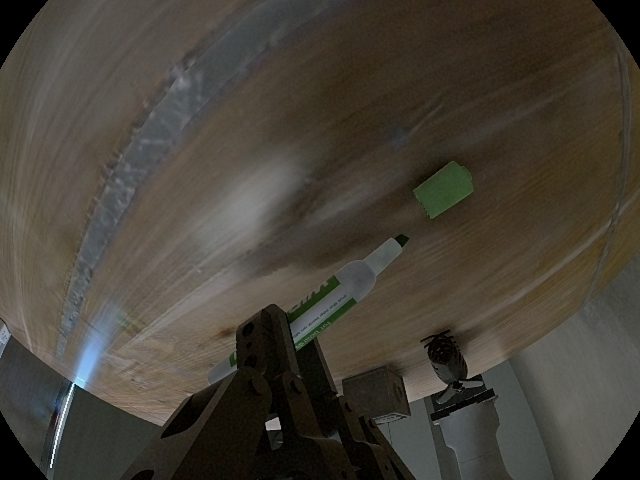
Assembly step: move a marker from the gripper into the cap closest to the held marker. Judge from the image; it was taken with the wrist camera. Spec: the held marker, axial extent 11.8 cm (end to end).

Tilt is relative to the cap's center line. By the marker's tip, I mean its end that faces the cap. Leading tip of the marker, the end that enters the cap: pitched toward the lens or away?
Away
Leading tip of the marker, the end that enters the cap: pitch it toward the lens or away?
Toward the lens
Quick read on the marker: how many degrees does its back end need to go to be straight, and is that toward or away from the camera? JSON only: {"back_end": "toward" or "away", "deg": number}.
{"back_end": "away", "deg": 20.2}
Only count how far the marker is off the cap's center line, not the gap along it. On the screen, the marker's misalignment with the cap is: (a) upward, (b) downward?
(b) downward
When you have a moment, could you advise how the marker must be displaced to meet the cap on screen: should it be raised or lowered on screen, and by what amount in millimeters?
Raised, 8.0 mm
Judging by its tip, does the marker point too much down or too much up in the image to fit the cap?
up
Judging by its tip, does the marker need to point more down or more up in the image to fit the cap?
down
